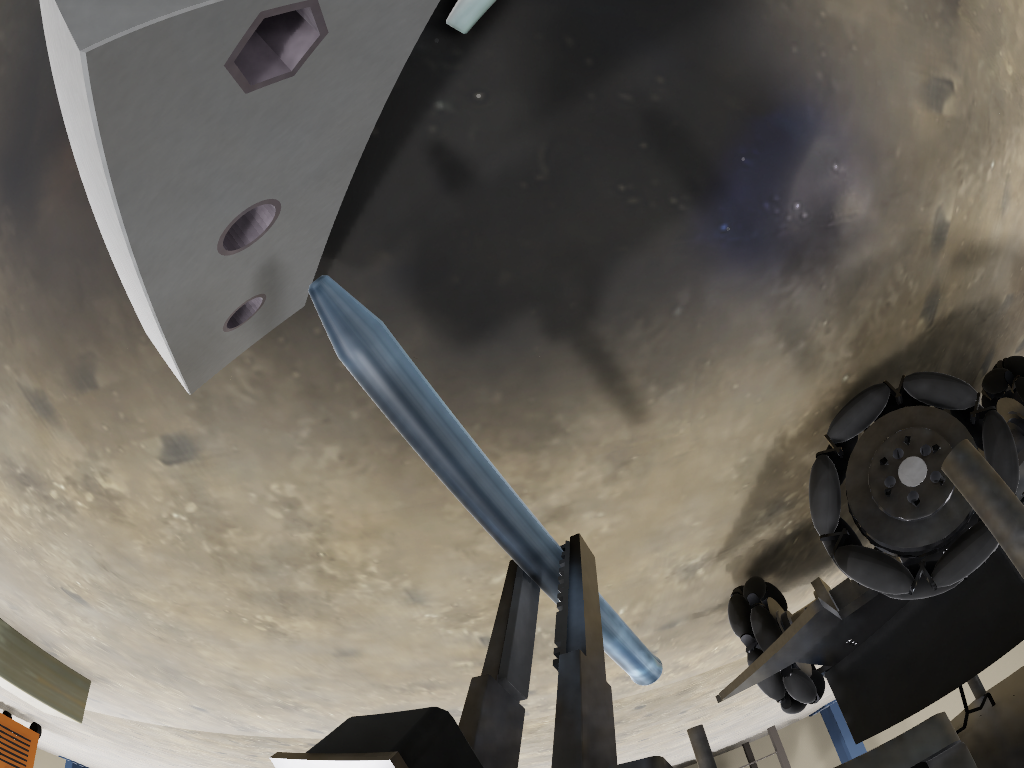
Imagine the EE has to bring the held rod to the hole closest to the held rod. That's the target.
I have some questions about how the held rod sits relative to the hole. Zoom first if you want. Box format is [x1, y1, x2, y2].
[190, 160, 460, 430]
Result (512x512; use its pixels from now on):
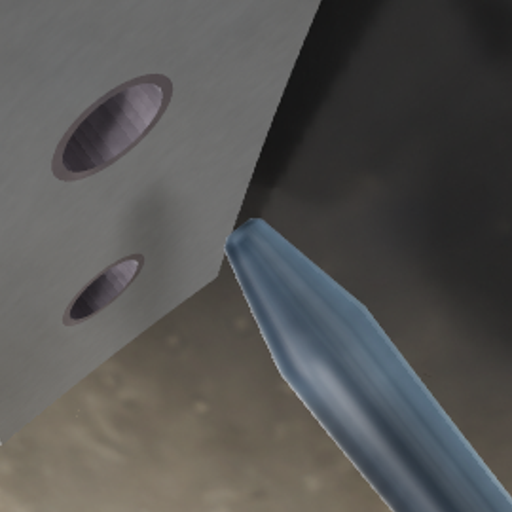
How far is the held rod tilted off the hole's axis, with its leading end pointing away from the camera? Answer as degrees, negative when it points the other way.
-14
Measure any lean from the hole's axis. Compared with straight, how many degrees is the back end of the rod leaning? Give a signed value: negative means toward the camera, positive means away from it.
+14°
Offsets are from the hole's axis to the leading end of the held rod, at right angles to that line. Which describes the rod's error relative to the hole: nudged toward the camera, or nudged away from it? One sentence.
It's nudged away from the camera.
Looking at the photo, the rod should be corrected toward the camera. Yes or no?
Yes
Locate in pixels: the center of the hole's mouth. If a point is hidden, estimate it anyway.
(112, 128)
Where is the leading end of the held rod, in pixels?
(238, 227)
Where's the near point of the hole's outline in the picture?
(96, 108)
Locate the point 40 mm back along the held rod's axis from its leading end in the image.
(412, 454)
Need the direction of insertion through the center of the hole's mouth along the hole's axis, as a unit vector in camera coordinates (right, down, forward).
[-0.64, -0.75, -0.17]
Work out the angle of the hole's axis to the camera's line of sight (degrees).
65°
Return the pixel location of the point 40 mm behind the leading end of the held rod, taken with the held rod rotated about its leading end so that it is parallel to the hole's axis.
(429, 455)
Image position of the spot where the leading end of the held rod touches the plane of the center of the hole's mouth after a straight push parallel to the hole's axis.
(149, 115)
